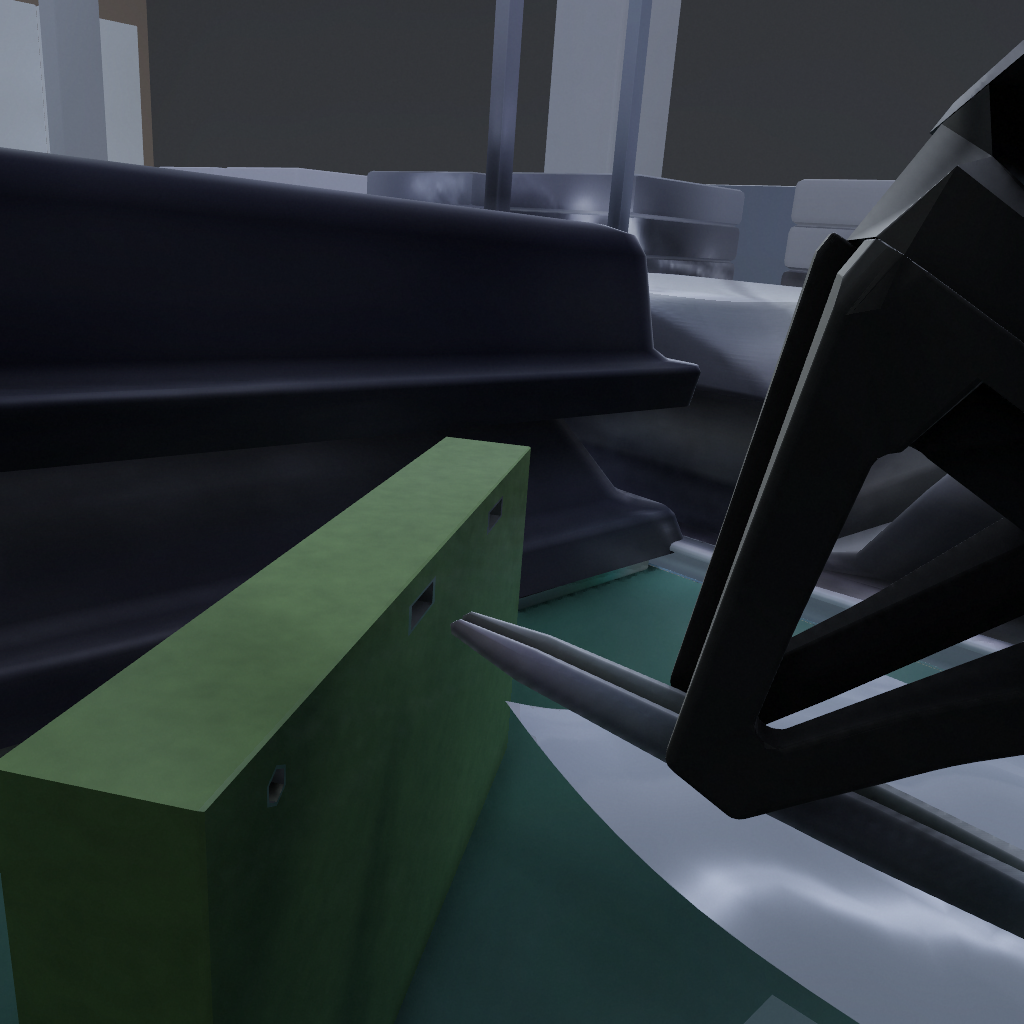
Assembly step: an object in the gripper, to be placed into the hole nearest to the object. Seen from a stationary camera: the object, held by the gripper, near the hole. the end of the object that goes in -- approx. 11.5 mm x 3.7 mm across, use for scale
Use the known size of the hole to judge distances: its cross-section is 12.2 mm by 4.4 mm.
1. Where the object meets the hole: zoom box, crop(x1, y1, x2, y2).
crop(330, 460, 750, 880)
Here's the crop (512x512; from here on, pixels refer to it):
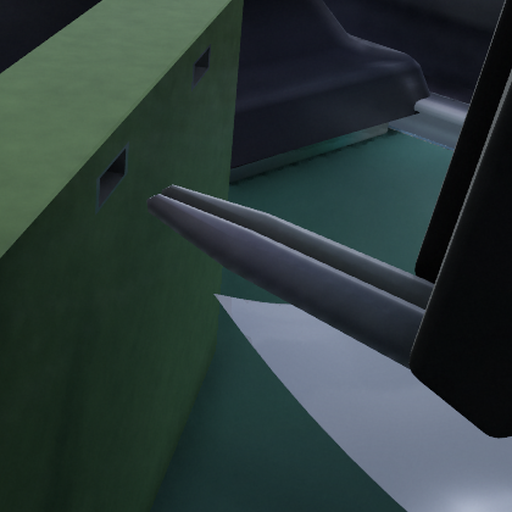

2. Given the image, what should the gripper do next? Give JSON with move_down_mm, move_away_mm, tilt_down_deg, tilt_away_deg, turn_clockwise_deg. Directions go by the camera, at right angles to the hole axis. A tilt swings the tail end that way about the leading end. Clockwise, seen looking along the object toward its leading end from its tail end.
{"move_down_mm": -1.6, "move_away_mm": 3.5, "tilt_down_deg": -16, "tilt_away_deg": -3, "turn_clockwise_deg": -6}

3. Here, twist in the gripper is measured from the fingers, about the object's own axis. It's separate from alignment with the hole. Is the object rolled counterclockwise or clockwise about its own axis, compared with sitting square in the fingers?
Clockwise
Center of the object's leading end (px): (152, 194)
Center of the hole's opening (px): (112, 176)
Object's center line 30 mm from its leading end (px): (350, 289)
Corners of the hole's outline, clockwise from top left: (125, 147), (124, 174), (98, 207), (99, 178)
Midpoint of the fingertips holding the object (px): (452, 348)
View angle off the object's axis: 81°
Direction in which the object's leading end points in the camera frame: [-0.90, -0.41, 0.15]
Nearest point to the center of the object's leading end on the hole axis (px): (160, 183)
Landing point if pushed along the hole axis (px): (104, 186)
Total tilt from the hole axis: 17°
